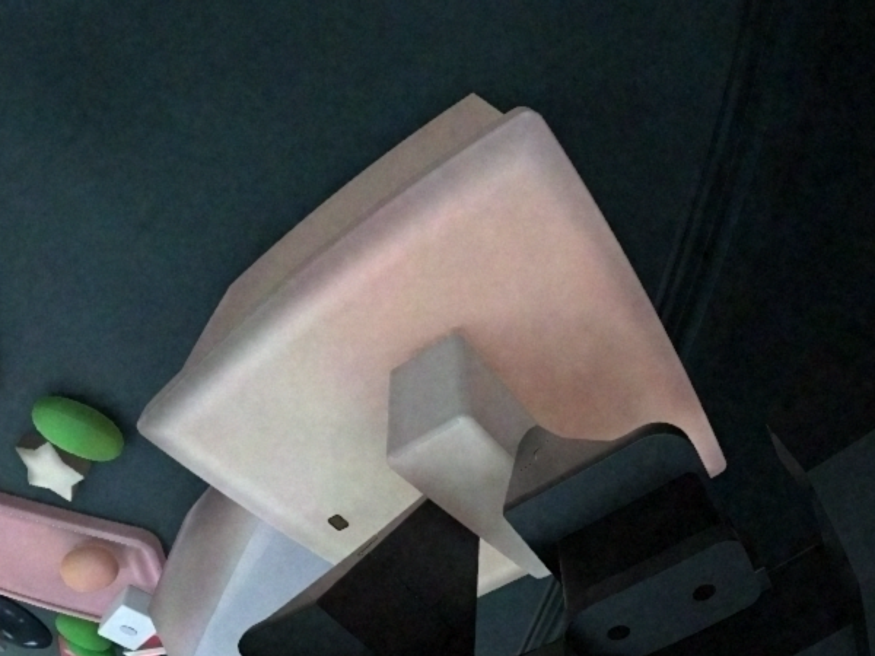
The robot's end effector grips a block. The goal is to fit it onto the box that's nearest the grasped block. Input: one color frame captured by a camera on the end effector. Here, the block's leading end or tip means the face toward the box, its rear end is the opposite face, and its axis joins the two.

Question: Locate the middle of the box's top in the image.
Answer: (458, 454)

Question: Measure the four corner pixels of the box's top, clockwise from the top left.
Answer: (131, 427), (535, 100), (730, 468), (424, 622)

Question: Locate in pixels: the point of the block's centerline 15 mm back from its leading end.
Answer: (501, 463)

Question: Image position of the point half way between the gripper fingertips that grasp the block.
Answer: (504, 457)

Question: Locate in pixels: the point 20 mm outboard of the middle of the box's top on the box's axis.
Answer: (465, 500)

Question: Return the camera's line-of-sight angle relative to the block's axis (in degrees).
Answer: 43

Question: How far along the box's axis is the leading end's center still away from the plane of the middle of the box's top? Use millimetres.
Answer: 5.6 mm

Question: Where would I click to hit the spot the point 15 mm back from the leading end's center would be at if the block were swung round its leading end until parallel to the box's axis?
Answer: (500, 462)

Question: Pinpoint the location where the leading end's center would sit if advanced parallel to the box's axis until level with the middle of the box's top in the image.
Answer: (490, 415)

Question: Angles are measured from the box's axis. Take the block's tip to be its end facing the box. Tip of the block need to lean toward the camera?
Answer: No

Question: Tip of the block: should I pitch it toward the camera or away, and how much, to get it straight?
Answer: Away, 2°

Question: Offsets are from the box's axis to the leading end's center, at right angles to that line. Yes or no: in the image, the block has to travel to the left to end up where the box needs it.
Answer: Yes

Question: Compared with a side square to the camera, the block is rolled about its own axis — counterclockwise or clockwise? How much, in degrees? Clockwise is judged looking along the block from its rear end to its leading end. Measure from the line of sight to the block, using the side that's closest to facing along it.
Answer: 24 degrees counterclockwise

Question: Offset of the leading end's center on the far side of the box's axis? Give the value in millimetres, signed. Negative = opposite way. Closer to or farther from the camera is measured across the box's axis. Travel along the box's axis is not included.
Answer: -13.7

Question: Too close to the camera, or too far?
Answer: Too close.
